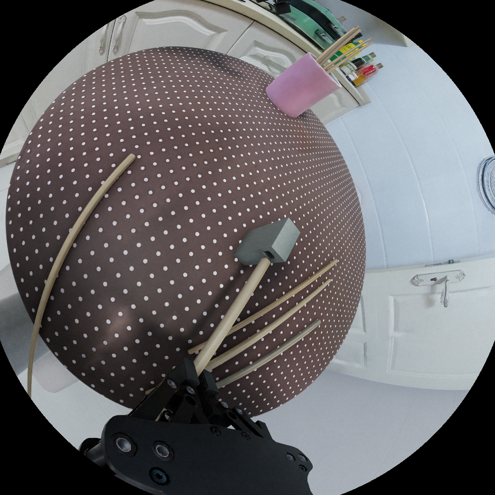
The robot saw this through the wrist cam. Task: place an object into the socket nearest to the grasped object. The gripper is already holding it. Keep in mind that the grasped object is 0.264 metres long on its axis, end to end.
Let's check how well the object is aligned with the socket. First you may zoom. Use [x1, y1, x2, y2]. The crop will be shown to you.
[200, 220, 300, 320]
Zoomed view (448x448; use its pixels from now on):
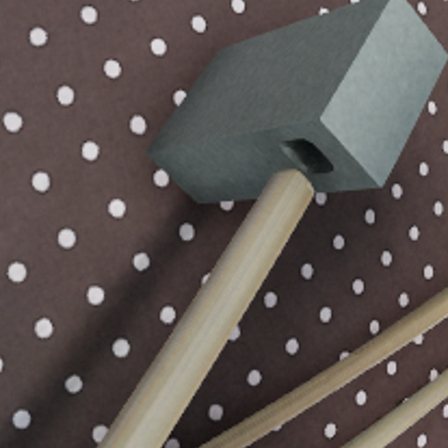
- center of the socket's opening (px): (306, 157)
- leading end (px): (296, 179)
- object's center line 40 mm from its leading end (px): (173, 377)
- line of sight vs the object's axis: 56°
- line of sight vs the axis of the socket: 61°
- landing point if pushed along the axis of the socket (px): (304, 166)
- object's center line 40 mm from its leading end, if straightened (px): (170, 385)

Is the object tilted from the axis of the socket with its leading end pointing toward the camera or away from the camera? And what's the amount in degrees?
away, 7°

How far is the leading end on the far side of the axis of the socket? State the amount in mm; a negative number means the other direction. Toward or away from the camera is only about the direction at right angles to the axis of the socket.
3.2

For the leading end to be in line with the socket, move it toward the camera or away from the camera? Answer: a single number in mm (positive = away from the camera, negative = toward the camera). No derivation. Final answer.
-3.2
